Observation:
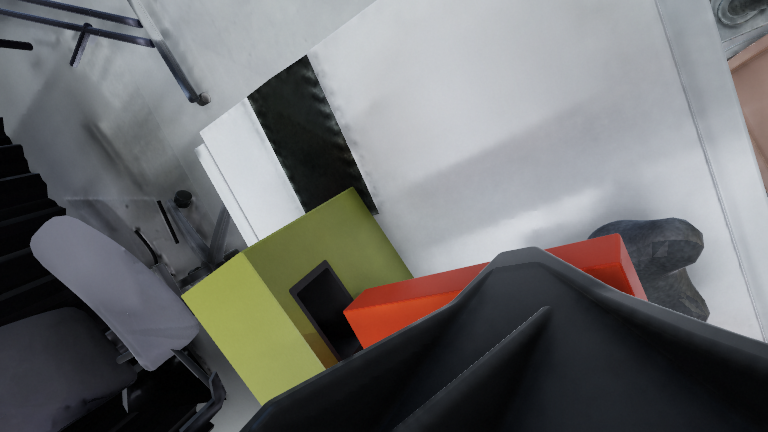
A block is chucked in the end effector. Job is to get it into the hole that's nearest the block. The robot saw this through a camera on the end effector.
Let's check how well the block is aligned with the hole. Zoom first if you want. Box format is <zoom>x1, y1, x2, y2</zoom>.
<zoom>240, 192, 480, 432</zoom>
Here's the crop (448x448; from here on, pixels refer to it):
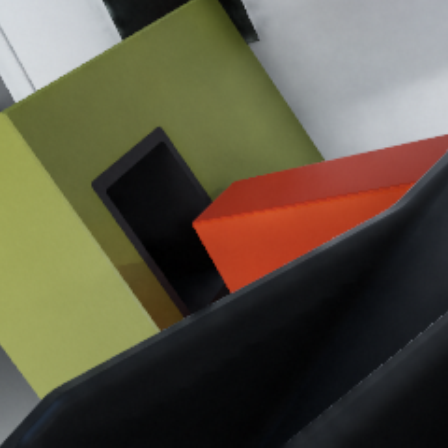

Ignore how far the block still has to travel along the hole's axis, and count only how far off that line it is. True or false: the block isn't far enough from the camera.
False

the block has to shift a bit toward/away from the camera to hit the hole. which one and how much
toward, 6.6 mm

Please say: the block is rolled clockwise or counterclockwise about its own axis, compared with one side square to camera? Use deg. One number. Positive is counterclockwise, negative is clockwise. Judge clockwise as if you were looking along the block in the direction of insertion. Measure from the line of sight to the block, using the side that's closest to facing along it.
32.6

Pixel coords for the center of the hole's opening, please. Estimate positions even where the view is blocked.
(178, 226)

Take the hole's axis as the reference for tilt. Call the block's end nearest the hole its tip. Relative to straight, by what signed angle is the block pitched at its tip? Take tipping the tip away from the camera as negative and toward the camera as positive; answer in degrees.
-4.0°

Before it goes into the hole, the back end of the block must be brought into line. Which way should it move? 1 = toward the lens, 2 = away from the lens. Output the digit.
2

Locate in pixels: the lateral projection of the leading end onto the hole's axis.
(205, 214)

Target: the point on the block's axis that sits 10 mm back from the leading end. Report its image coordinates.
(277, 251)

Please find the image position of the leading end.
(243, 255)

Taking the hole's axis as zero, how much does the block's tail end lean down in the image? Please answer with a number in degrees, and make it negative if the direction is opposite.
8.7

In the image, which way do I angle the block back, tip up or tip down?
Tip down

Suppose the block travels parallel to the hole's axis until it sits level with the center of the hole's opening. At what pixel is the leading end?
(215, 265)

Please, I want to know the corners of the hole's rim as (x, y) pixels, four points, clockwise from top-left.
(104, 190), (162, 139), (243, 256), (197, 321)

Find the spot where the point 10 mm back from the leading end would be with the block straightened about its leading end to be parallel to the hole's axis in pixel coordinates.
(277, 243)

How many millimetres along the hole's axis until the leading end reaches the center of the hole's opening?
8.5 mm

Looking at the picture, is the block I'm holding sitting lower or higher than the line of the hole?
lower

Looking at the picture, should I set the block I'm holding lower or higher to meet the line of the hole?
higher
